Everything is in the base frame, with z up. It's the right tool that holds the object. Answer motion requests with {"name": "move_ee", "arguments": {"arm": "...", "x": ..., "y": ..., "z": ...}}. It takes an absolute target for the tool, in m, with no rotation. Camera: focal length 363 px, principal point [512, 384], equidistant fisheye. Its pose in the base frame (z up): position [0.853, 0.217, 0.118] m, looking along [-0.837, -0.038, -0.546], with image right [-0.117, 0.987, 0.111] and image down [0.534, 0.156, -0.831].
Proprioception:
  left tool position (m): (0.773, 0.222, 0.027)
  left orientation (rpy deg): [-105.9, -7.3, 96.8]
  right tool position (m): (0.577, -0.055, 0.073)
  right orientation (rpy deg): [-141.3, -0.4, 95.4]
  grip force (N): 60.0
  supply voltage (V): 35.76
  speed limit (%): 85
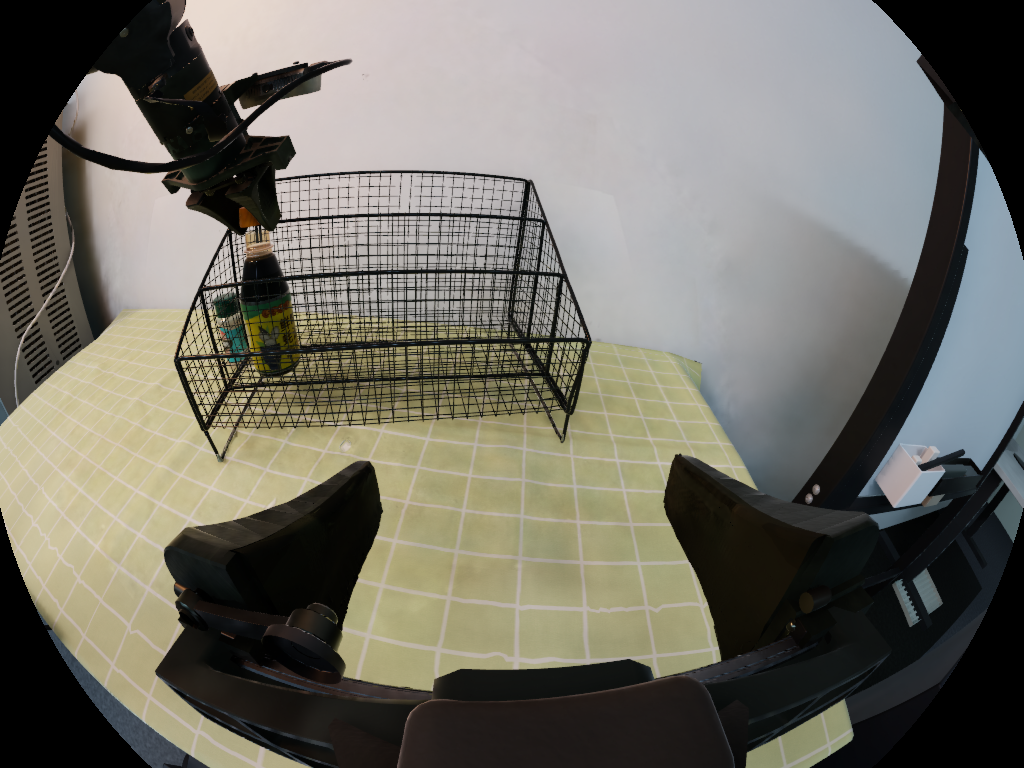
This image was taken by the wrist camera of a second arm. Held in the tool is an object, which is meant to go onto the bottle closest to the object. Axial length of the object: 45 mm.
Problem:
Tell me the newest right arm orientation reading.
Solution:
[-141.3, -0.4, 95.4]
